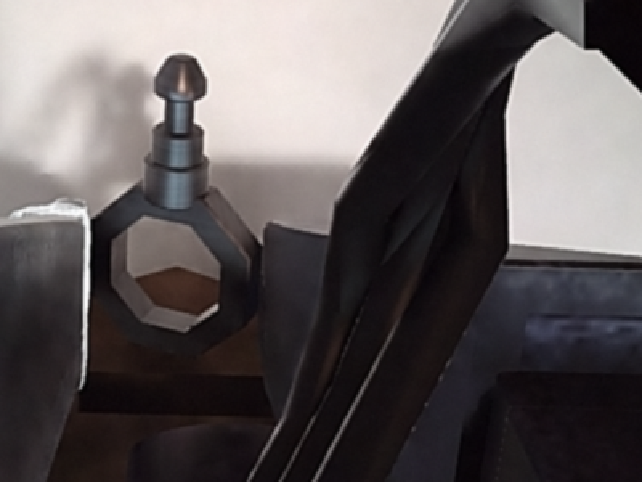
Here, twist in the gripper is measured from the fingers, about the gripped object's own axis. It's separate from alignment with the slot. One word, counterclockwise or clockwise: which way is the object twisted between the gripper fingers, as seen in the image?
clockwise

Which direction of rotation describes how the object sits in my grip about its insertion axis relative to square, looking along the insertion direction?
Clockwise

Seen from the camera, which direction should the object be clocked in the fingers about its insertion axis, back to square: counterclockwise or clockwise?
counterclockwise

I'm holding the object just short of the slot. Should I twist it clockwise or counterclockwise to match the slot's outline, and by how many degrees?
Counterclockwise, 24 degrees.

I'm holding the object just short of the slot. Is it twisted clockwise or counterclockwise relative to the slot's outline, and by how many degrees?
Clockwise, 24 degrees.

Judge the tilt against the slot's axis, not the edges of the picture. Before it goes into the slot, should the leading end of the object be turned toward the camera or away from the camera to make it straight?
away

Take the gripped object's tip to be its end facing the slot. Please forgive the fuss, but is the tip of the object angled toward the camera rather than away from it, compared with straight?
Yes

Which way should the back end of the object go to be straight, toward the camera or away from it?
Toward the camera, by 6°.

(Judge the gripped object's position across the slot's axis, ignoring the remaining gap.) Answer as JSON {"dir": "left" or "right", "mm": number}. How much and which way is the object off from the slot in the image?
{"dir": "left", "mm": 2}

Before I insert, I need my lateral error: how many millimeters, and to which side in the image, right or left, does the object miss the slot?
2 mm, left

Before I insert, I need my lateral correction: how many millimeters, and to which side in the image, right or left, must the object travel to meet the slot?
2 mm, right

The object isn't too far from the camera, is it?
Yes, it is.

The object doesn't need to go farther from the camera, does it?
No, it doesn't.

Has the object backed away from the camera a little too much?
Yes
